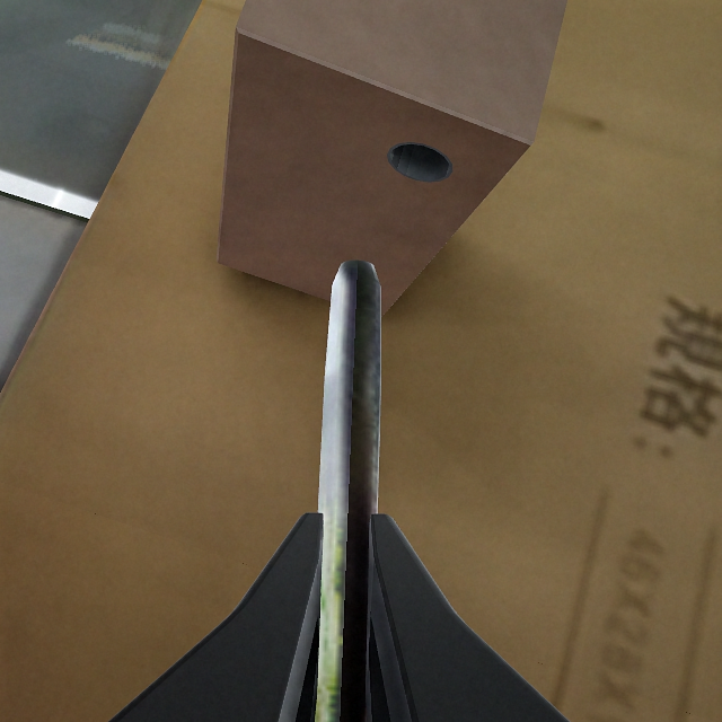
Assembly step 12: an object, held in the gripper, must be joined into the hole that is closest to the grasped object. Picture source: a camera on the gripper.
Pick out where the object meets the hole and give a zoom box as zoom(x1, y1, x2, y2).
zoom(190, 110, 570, 490)
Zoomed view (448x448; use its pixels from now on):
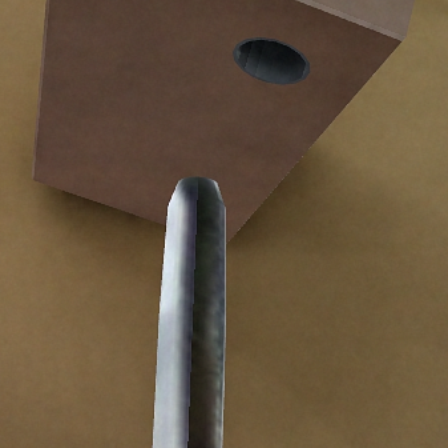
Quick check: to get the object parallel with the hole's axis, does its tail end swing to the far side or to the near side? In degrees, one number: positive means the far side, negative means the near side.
1
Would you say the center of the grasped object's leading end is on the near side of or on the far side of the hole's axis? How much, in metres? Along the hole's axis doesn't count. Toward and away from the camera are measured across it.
0.0020 m to the far side
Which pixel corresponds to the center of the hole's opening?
[271, 61]
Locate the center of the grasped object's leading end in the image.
[197, 181]
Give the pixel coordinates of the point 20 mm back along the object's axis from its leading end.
[192, 314]
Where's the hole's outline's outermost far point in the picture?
[265, 80]
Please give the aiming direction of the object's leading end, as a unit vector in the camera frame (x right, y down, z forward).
[0.03, -0.96, 0.29]
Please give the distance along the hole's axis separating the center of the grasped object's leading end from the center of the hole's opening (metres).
0.0212
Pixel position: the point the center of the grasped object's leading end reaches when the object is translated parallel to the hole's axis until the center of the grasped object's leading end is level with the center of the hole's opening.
[234, 58]
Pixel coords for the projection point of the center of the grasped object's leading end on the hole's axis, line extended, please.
[235, 187]
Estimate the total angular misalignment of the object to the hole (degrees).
13
